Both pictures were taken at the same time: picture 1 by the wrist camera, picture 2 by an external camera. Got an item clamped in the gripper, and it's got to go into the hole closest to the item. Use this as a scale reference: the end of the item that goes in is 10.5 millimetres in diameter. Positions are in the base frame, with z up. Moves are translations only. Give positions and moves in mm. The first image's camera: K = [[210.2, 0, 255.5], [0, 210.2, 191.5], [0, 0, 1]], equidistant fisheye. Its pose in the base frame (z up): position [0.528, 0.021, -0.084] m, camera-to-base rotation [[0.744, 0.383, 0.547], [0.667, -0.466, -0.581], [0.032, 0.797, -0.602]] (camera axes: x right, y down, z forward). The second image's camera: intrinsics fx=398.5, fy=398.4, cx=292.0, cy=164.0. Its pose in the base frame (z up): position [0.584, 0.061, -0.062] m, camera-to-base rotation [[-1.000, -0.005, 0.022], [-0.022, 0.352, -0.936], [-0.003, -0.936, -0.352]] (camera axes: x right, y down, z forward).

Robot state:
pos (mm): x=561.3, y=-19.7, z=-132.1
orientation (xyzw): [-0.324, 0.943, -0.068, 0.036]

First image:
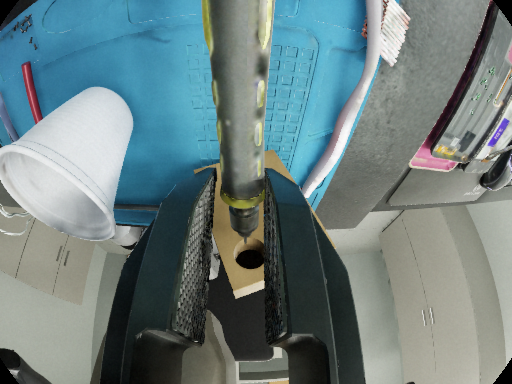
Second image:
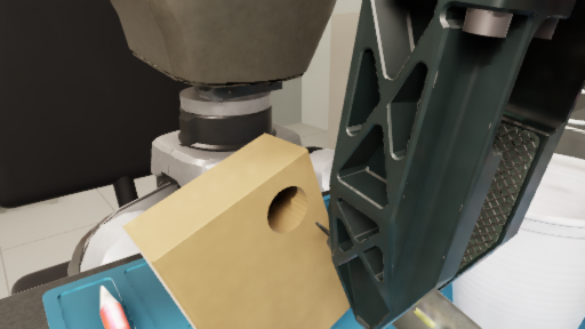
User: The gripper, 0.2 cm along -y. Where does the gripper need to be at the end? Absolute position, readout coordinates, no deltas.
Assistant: x=561.3, y=-21.7, z=-132.1

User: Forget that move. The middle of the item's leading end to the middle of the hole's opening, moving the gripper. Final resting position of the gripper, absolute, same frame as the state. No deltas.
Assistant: x=569.7, y=-26.3, z=-131.5
